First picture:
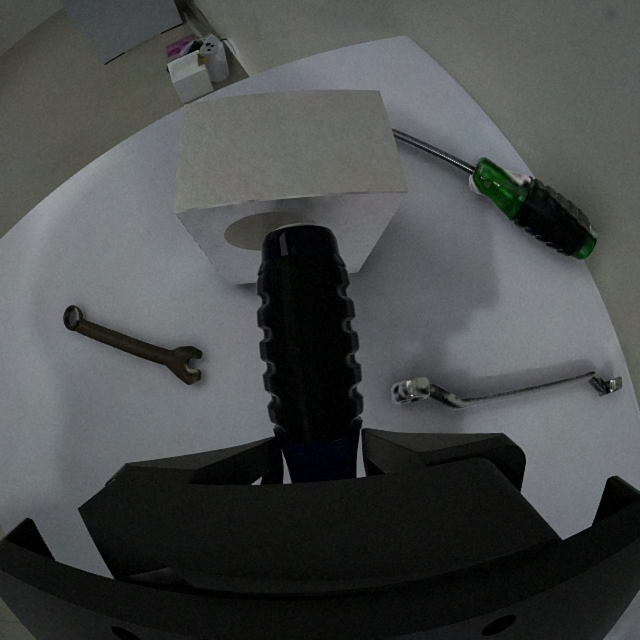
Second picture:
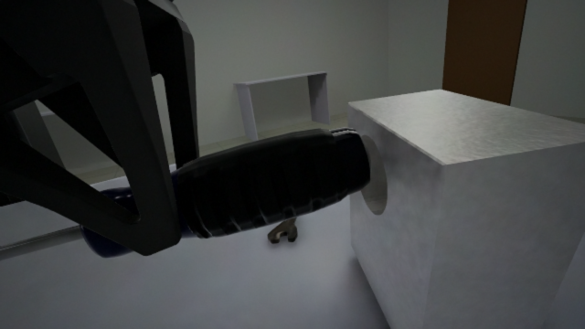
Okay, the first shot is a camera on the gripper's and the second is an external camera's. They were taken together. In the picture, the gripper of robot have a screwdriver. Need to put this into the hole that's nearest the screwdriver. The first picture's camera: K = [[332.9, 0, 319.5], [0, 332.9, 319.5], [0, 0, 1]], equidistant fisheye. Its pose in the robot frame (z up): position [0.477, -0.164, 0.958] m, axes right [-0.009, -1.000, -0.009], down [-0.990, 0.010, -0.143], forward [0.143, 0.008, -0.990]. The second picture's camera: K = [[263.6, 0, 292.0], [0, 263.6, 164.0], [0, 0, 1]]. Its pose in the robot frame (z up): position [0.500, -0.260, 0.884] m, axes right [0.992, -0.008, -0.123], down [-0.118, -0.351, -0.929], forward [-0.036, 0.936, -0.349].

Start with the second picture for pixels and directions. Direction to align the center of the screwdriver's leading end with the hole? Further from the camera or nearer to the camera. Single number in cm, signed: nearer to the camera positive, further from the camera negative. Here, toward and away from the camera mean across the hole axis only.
-1.67
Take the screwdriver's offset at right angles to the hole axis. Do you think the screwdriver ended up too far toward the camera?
Yes
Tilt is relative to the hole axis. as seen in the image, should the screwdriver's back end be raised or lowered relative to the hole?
it should be raised.
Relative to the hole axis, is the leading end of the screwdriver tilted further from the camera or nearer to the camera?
Nearer
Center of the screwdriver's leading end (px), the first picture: (297, 228)
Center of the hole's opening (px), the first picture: (270, 233)
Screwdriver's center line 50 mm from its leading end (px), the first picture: (311, 366)
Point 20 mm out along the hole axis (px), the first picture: (274, 279)
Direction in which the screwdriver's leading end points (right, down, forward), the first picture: [-0.10, -0.99, 0.02]
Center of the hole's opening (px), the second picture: (369, 175)
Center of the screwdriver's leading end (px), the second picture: (365, 155)
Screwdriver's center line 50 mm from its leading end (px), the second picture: (250, 186)
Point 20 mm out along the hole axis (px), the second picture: (329, 181)
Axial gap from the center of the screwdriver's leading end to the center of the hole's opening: 0.62 cm
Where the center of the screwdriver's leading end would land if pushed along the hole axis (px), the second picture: (379, 152)
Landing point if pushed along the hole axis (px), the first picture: (296, 213)
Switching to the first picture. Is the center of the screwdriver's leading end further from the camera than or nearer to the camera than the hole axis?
Nearer
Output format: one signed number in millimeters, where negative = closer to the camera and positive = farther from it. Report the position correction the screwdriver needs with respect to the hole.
15.9
